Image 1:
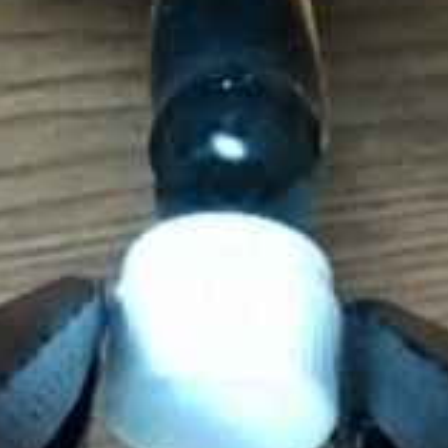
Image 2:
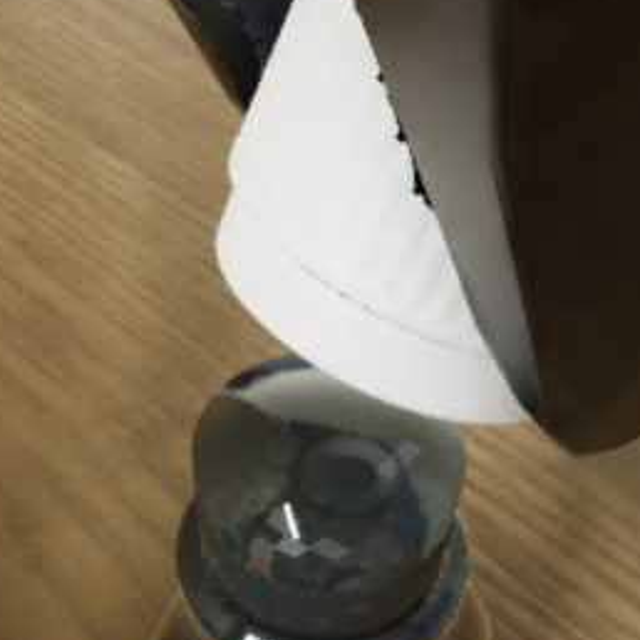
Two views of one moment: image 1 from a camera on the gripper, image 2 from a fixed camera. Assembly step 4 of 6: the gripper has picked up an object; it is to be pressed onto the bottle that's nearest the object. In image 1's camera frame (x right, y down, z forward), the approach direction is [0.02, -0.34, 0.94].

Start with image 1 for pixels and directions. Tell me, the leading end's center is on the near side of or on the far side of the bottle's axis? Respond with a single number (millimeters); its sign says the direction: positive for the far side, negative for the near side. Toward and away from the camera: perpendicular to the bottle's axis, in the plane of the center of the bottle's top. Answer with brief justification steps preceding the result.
Image 1: leading end at (227, 275), bottle at (233, 195)
Image 2: leading end at (393, 307), bottle at (330, 447)
Let g be the gap along the axis, d the offset away from image 1's camera, and s the offset to the right in image 1
s ≈ -0.2 mm
In image 1 it looks 11.1 mm out along the axis: 0.48 g + 0.88 d = 11.1
In image 2 it looks 4.1 mm across the axis (right is positive): 0.81 d - 0.58 s = 4.1
Solving: g = 14.1 mm, d = 4.9 mm
=> 4.9
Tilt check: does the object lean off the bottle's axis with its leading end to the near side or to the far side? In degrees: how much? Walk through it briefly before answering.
If it were straight, the object would be seen about 34° from end-on
It's seen about 57° from end-on
Its rear end leans 57 - 34 = 23° to the far side, so its leading end points to the near side
=> 23° to the near side
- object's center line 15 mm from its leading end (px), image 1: (221, 376)
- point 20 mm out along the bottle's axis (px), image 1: (229, 269)
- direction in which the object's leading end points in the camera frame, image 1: [0.04, -0.68, 0.73]
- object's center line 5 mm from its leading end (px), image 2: (420, 252)
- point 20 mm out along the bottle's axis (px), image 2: (342, 264)
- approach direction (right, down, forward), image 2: [-0.07, 0.62, 0.78]
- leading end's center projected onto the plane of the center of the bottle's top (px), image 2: (378, 427)
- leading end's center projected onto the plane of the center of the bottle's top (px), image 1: (230, 223)
